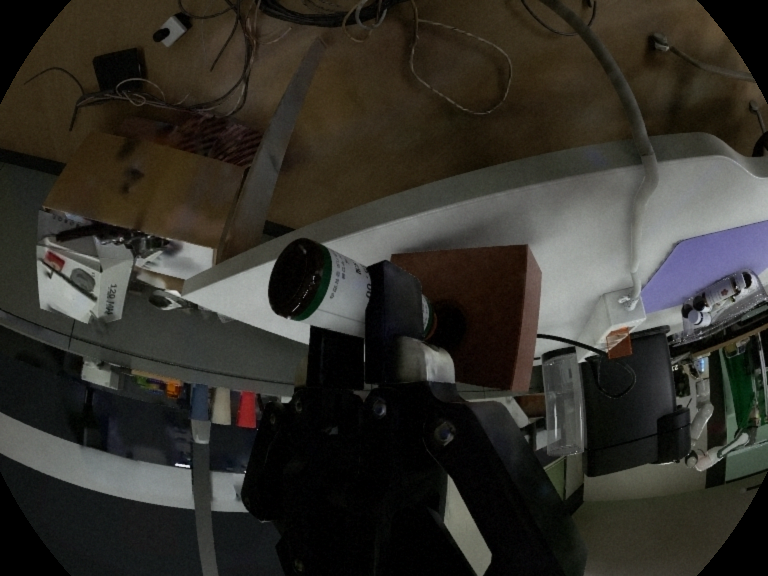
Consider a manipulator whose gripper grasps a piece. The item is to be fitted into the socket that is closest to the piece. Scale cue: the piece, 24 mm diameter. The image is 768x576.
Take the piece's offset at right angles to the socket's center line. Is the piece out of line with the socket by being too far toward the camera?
Yes
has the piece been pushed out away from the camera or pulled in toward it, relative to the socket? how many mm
pulled in toward the camera, 5 mm
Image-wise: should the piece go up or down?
Up
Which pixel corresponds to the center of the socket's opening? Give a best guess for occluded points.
x=442, y=327
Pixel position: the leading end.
x=421, y=323
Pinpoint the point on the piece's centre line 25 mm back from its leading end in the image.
x=387, y=311
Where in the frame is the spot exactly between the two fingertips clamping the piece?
x=365, y=284
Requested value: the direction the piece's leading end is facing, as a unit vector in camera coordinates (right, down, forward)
[0.63, 0.28, 0.72]
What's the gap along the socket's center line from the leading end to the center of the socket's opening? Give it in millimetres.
26 mm
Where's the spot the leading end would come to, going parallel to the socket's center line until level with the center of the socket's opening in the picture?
x=447, y=334
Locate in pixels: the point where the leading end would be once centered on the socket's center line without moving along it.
x=416, y=315
